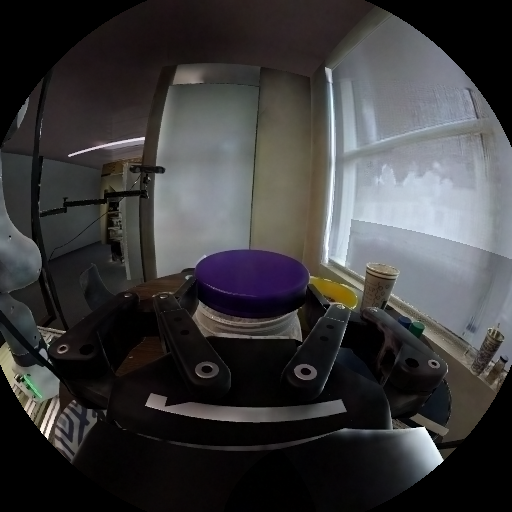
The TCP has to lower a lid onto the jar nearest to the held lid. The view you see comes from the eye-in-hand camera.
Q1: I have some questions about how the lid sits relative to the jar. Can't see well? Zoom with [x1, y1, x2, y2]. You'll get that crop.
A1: [160, 200, 360, 400]
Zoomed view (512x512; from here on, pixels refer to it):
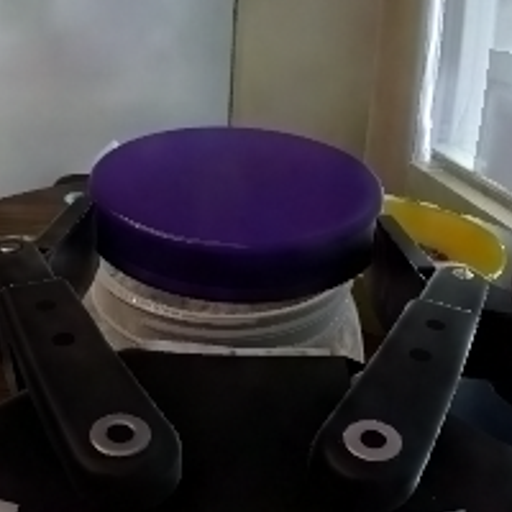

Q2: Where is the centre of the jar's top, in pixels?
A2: (223, 242)

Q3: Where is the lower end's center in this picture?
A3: (235, 212)

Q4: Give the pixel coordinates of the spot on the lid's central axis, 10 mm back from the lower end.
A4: (236, 183)

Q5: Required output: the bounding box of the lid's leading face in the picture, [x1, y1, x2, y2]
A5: [85, 158, 382, 304]

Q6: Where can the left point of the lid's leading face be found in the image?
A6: (90, 202)

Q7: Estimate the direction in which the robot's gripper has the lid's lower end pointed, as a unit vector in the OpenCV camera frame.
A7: [-0.06, 0.94, 0.33]

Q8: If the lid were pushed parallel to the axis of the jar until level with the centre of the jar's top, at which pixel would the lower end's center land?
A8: (232, 247)

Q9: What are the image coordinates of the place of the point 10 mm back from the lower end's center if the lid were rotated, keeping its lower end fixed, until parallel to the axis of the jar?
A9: (236, 182)

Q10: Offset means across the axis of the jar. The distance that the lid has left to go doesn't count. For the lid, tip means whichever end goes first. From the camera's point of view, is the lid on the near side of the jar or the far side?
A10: The near side.

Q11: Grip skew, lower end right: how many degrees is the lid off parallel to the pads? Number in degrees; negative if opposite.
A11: 1

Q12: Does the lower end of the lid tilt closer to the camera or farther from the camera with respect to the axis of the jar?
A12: farther
